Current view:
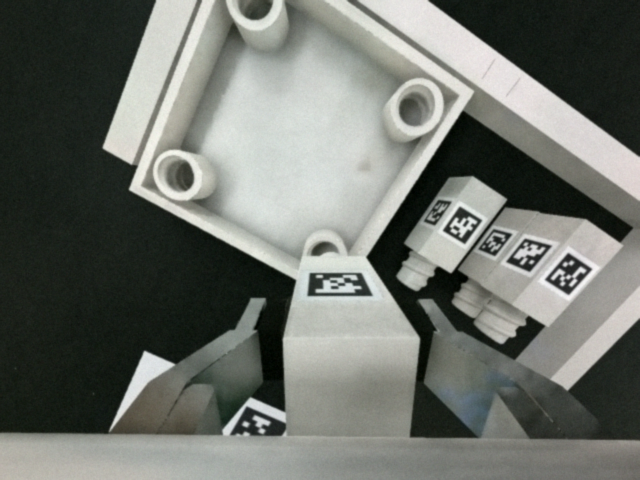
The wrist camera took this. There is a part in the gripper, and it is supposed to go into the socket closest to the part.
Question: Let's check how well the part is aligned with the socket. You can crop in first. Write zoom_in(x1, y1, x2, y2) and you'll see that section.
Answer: zoom_in(230, 170, 420, 360)
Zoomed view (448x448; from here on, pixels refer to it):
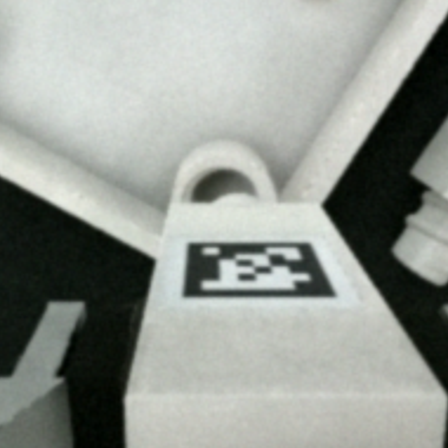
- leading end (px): [237, 230]
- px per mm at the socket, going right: 3.3
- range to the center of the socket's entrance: 16.9 cm
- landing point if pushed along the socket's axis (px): [233, 198]
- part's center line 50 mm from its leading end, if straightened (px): [250, 336]
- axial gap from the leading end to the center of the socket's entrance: 29 mm

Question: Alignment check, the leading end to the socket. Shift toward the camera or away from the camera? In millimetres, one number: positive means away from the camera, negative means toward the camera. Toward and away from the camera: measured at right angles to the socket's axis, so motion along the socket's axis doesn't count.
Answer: 2
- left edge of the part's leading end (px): [197, 234]
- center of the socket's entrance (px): [221, 204]
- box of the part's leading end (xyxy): [197, 192, 277, 268]
